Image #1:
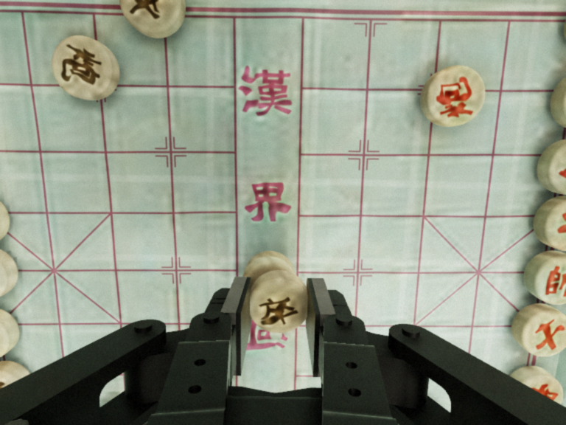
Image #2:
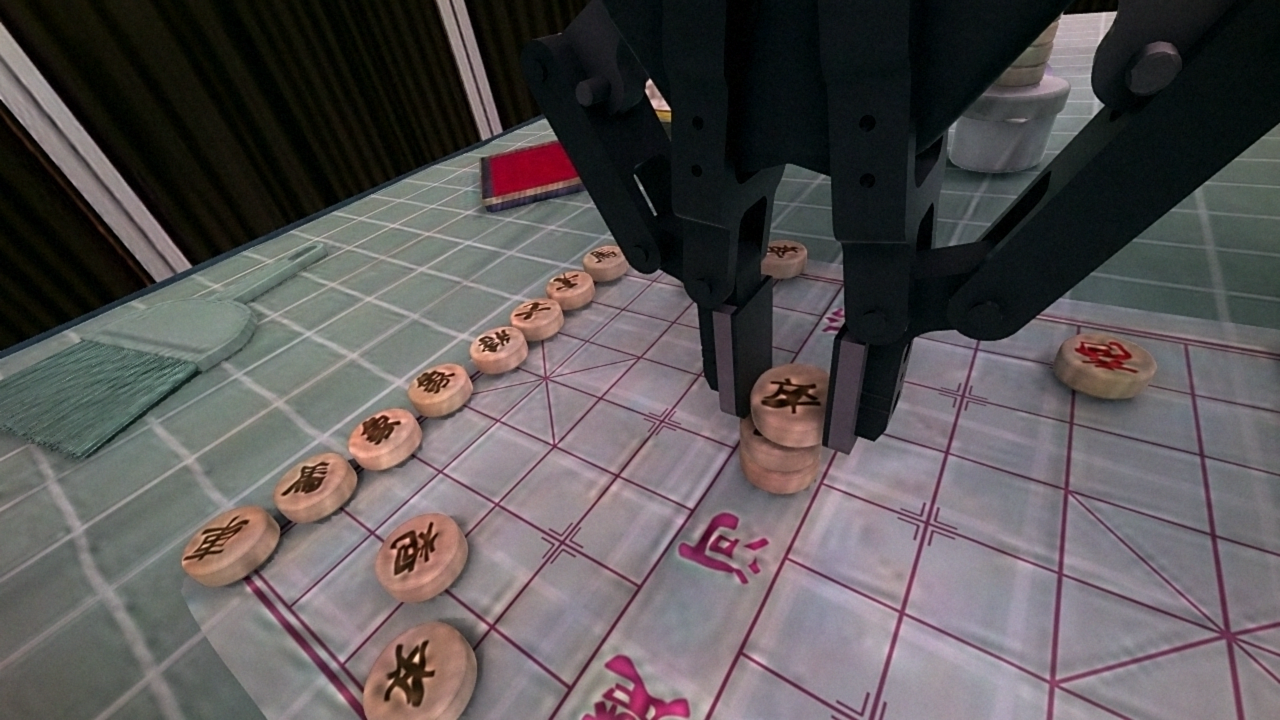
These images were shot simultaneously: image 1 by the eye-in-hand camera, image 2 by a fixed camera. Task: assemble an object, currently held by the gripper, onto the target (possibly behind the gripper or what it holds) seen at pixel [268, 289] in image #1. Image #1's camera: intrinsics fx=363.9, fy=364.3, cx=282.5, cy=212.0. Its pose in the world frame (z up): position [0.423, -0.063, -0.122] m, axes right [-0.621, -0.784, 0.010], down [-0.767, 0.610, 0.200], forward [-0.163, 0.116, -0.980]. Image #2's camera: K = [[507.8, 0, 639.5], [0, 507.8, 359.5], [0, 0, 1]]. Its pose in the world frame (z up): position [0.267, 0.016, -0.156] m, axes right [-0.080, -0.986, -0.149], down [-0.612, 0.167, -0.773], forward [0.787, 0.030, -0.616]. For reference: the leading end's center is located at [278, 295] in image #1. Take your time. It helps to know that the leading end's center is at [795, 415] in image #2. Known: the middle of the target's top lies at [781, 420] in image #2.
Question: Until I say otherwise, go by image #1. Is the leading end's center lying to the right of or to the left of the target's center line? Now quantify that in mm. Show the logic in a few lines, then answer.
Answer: Leading end at [278, 295], target at [268, 289]
Gap along the axis ≈ 4.8 mm
Pushed straight on, it lands at [278, 290]
Its miss has a component of 10.2 px to the right
Scale that way ≈ 2.27 px/mm
Offset = 10.2 / 2.27 = 4.5 mm
Answer: 4.5 mm right
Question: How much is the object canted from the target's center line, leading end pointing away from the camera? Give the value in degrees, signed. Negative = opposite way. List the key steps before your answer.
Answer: Leading end at [278, 295]
10 mm back along its center line: [278, 308]
If it were straight, that would be at [278, 305]
The difference has a component of 2.1 px further from the camera
At about 2.31 px/mm, that's 2.1 / 2.31 = 0.9 mm
Its rear end leans asin(0.9 / 10) = 5° that way, so its leading end points nearer to the camera
Answer: -5
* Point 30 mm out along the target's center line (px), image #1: [266, 323]
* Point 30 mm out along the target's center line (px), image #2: [783, 342]
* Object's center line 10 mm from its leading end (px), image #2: [795, 392]
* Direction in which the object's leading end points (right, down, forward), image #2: [0.21, 0.72, 0.66]
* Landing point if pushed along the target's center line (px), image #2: [794, 426]
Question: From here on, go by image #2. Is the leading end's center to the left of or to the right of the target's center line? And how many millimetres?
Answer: 4.0 mm right
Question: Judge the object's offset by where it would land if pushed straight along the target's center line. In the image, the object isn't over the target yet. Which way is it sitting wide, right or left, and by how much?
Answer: Right, 4.0 mm
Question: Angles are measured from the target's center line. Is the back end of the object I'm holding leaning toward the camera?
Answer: Yes.
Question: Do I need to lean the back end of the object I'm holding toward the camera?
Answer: No.
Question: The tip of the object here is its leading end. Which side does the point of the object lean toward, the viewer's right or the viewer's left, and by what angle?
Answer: The viewer's right, 2°
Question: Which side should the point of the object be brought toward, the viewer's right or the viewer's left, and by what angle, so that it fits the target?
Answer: The viewer's left, 2°
